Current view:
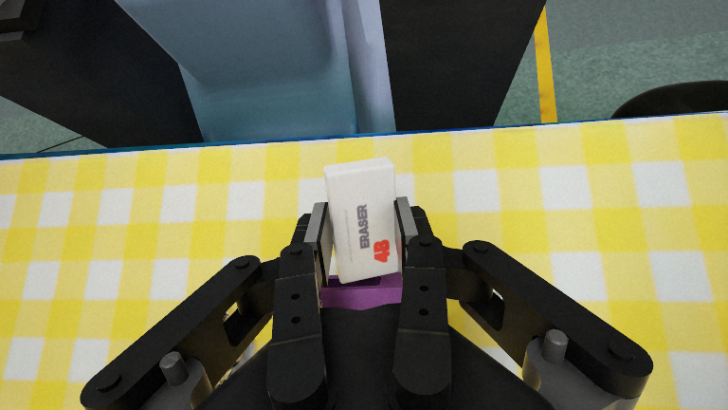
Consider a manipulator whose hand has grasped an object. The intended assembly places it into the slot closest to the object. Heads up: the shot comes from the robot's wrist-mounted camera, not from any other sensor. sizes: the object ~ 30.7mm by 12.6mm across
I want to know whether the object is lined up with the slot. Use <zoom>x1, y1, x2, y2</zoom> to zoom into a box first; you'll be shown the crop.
<zoom>250, 110, 470, 330</zoom>
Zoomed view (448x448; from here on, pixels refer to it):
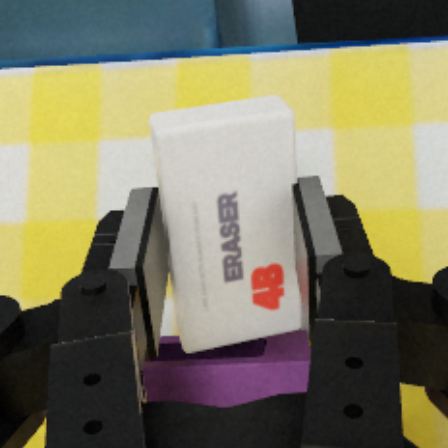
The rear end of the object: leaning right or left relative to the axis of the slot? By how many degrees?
0 degrees
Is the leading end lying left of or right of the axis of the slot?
Right
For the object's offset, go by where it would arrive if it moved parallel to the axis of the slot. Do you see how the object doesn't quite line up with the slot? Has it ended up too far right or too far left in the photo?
It's ended up too far right.
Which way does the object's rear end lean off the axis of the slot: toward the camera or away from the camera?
Toward
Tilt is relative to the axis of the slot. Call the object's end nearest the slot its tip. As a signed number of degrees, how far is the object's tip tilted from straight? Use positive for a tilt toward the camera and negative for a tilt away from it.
-20°
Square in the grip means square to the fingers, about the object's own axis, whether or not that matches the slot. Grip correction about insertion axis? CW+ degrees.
+13°
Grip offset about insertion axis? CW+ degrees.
-13°
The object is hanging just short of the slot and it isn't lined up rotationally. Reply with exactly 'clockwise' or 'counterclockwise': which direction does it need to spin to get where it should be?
clockwise
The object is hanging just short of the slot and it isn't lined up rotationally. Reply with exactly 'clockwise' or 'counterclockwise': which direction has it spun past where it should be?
counterclockwise
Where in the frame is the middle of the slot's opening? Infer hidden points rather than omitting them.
[203, 349]
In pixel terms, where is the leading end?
[238, 329]
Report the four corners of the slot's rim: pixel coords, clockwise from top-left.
[150, 343], [267, 338], [263, 356], [136, 362]
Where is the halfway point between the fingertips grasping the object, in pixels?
[228, 230]
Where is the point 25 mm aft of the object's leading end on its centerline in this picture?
[231, 245]
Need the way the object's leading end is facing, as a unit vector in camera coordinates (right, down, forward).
[0.07, 0.89, 0.44]
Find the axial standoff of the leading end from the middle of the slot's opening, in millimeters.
5.5
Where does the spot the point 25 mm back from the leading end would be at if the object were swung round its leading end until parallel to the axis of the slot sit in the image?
[230, 233]
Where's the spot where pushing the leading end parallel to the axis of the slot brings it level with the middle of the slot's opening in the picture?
[240, 349]
